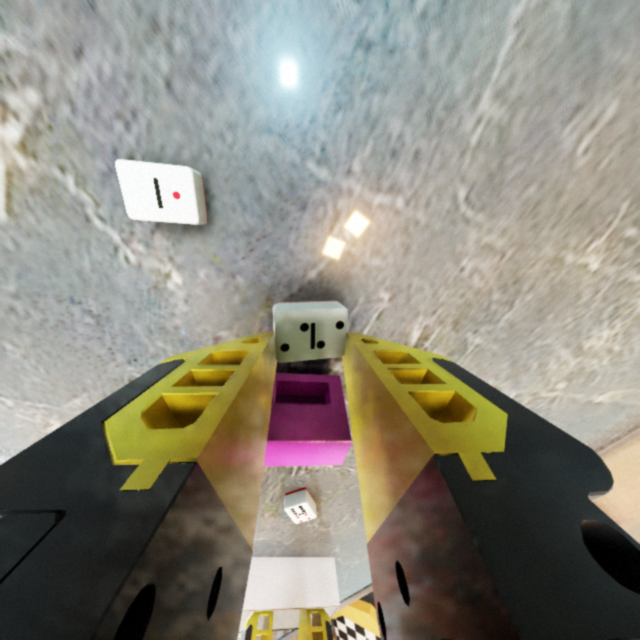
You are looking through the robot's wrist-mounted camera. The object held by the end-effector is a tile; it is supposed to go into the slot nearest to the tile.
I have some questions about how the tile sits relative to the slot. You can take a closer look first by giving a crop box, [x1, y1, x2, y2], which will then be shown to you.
[200, 280, 360, 440]
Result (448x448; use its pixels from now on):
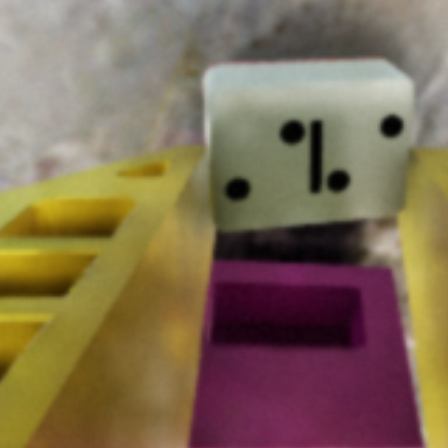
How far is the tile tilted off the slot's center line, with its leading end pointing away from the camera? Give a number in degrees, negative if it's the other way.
-17
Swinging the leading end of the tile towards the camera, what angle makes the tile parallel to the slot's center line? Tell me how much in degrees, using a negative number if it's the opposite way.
-17
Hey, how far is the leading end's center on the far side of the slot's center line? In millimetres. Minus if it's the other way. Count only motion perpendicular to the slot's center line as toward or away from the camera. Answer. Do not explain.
-5.0
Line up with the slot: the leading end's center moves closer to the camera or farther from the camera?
Farther
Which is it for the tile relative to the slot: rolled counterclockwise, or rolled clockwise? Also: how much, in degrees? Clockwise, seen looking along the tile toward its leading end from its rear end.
Counterclockwise, 8°
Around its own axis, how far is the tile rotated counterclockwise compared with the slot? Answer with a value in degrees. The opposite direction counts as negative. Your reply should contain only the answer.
8
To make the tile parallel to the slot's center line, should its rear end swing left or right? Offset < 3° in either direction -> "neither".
Right
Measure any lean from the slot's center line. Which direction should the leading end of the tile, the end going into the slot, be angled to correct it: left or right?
left
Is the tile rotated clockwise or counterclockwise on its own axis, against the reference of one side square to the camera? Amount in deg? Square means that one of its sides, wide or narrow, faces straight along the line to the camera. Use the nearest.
Counterclockwise, 12°
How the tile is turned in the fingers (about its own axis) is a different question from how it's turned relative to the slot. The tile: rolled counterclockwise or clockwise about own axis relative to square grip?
Counterclockwise
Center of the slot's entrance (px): [288, 313]
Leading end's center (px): [305, 206]
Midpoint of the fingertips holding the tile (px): [309, 177]
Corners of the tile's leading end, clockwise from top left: [209, 195], [381, 180], [408, 217], [214, 237]
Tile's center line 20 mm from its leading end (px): [307, 81]
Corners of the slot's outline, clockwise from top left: [213, 281], [360, 287], [367, 348], [206, 344]
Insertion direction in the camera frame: [-0.14, 0.80, 0.58]
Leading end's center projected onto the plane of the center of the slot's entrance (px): [284, 336]
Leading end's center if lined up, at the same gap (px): [309, 184]
